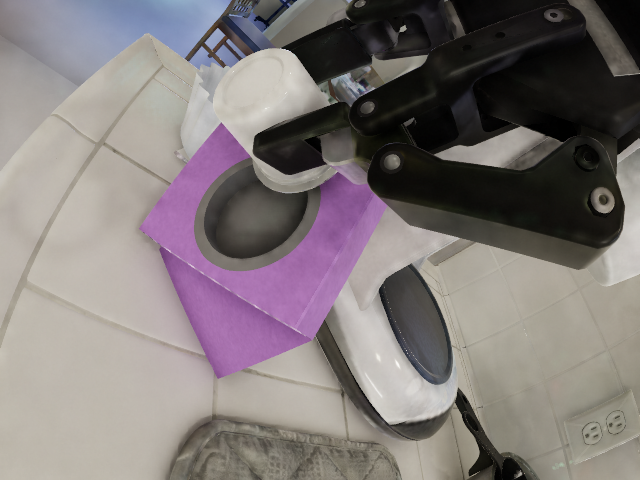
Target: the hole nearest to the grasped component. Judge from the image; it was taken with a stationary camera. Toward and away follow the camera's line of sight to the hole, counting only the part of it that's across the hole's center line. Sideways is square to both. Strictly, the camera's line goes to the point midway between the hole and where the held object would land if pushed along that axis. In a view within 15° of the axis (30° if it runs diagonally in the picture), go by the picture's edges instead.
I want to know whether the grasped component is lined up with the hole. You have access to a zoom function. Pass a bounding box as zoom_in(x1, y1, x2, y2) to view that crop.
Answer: zoom_in(130, 0, 490, 360)
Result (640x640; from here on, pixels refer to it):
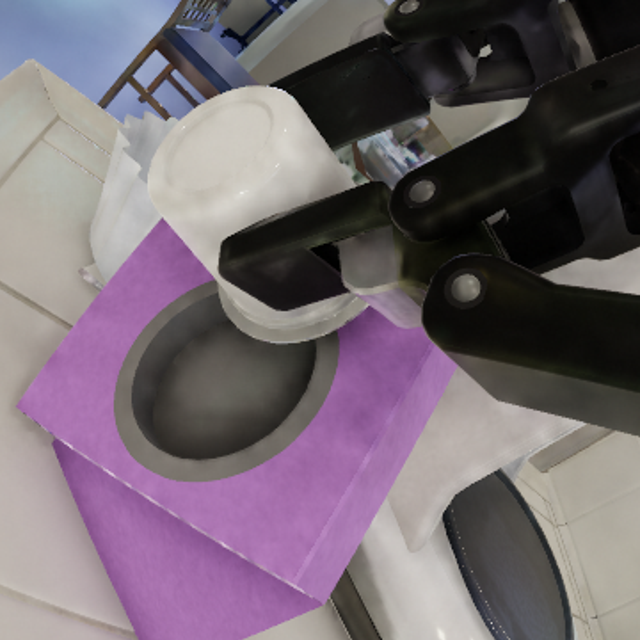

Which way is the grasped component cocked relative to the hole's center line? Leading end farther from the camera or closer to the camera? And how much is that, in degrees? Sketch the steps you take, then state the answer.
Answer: If it were straight, the grasped component would be seen about 47° from end-on
It's seen about 41° from end-on
Its back end leans 47 - 41 = 6° closer to the camera, so its leading end points farther from the camera
Answer: Farther, 6 degrees

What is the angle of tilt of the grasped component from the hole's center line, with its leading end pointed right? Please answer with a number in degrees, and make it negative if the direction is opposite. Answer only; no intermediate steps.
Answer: 10

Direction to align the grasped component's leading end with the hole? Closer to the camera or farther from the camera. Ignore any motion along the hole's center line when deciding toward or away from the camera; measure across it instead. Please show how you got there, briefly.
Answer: Leading end at [304, 256], hole at [218, 366]
Gap along the axis ≈ 5.8 mm
Pushed straight in, it lands at [311, 271]
Its miss has a component of 37.9 px farther from the camera
Scale that way ≈ 2.85 px/mm
Offset = 37.9 / 2.85 = 13.3 mm
Answer: Closer

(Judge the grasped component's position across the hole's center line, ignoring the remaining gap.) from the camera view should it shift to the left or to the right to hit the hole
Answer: to the left

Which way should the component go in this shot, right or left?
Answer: It should go left.

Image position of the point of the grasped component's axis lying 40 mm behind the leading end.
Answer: [227, 156]

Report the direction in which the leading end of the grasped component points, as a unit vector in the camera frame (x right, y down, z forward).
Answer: [0.35, 0.29, 0.89]

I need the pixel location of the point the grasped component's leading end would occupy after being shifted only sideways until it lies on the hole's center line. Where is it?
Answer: [208, 354]
